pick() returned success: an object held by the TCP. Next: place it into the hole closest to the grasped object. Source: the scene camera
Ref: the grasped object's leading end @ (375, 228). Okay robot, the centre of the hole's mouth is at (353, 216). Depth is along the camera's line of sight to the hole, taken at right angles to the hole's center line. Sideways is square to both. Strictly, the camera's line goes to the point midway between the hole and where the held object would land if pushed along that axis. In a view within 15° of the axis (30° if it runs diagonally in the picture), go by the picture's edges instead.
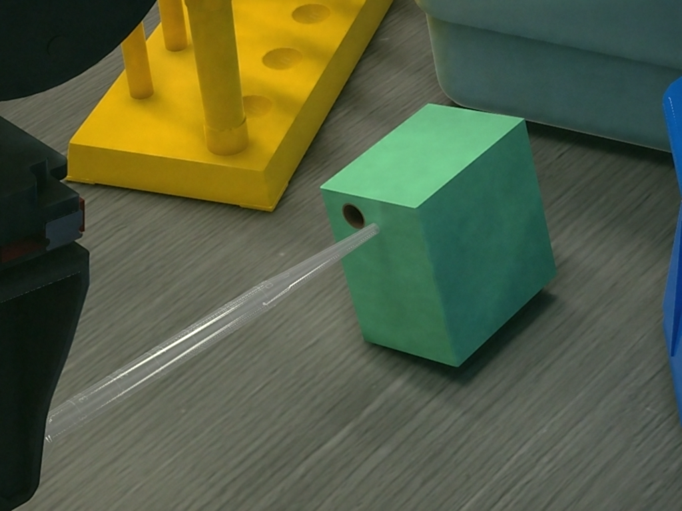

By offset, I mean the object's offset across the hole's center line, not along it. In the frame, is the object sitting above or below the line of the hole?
Below

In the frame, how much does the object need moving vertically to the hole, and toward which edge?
6.6 mm, toward the top edge

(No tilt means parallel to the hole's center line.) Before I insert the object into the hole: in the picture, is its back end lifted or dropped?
Lifted

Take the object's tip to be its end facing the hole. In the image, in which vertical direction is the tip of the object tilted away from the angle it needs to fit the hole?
Down

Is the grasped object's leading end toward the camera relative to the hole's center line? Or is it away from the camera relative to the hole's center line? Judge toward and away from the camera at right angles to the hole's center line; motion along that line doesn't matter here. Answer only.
Toward

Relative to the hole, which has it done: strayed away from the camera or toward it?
toward

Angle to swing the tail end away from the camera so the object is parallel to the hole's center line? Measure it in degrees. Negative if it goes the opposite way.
-1.4
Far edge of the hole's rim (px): (347, 221)
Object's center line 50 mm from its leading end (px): (243, 309)
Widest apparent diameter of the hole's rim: 26 px
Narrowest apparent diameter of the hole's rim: 15 px
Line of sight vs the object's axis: 55.5 deg

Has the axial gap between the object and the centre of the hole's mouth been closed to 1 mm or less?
Yes
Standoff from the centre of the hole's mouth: 0.9 mm
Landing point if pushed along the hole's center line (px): (377, 226)
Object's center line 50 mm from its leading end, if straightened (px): (257, 324)
